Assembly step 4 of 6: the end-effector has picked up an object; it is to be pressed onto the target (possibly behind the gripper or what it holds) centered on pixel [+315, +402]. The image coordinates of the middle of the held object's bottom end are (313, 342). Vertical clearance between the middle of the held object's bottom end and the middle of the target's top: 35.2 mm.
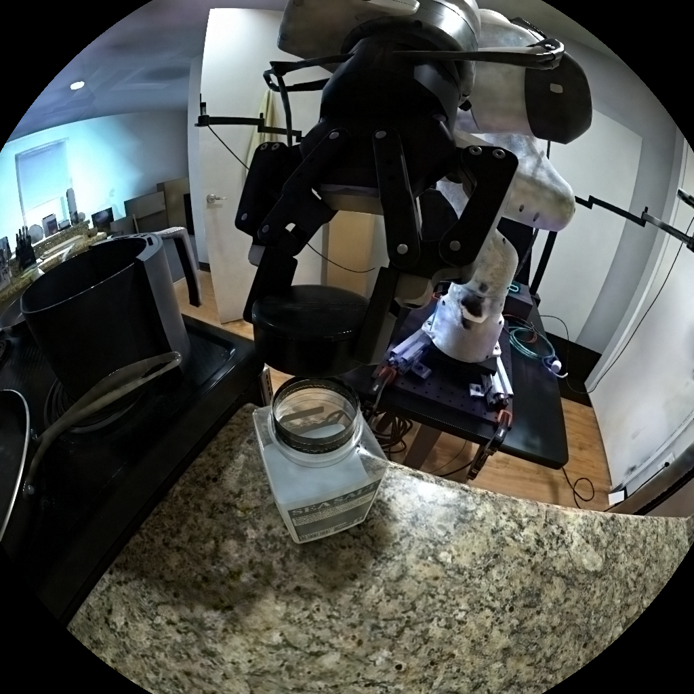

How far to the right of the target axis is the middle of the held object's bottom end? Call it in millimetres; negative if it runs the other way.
-1

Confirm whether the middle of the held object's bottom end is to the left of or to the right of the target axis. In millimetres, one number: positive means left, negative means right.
1

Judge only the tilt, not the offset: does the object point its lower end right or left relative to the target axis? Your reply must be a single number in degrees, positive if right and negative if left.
-2

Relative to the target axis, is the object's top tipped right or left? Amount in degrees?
Right, 2°

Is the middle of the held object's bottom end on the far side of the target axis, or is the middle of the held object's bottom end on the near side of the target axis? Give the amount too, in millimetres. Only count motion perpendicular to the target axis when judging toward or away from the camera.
Far side, 7 mm

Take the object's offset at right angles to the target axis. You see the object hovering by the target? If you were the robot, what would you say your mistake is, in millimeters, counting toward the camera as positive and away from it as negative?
-7 mm

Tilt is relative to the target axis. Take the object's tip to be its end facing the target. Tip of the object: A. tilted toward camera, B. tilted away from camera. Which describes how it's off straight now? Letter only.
A

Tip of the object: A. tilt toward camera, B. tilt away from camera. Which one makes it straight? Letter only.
B
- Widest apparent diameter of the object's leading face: 117 px
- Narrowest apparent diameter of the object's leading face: 62 px
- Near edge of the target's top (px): (316, 441)
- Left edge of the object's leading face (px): (255, 340)
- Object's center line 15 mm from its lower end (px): (314, 313)
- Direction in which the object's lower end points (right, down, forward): [-0.10, 0.85, 0.52]
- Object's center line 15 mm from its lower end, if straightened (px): (313, 314)
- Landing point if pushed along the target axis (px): (313, 393)
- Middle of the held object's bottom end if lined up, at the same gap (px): (314, 351)
